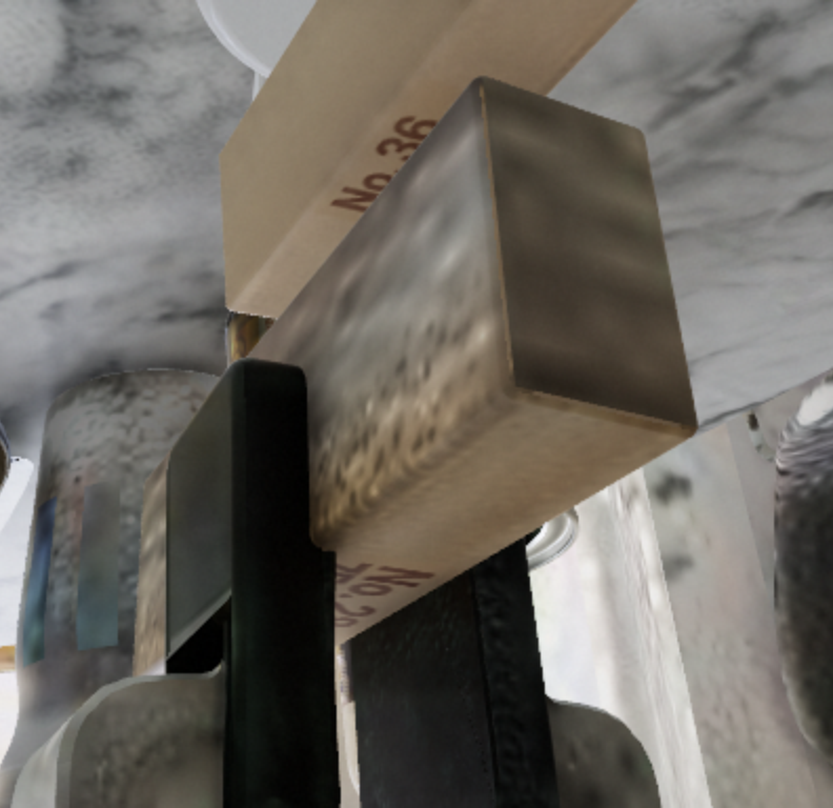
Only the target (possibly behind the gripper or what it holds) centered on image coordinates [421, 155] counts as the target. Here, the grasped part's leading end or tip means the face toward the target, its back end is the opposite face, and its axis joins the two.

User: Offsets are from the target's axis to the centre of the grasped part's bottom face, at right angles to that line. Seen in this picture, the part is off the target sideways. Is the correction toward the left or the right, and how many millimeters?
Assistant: Toward the right, 11 mm
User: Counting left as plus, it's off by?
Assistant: 11 mm
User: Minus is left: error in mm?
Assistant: -11 mm
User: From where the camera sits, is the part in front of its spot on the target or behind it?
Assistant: in front
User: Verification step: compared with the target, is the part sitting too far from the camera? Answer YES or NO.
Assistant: NO
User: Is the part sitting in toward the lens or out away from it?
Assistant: in
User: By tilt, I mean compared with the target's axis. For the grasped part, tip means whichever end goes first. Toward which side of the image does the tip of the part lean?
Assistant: Right
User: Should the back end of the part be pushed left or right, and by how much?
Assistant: Right, 3°
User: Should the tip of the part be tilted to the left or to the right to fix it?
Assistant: The tip should be tilted to the left.
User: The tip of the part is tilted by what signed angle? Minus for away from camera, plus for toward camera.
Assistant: -3°
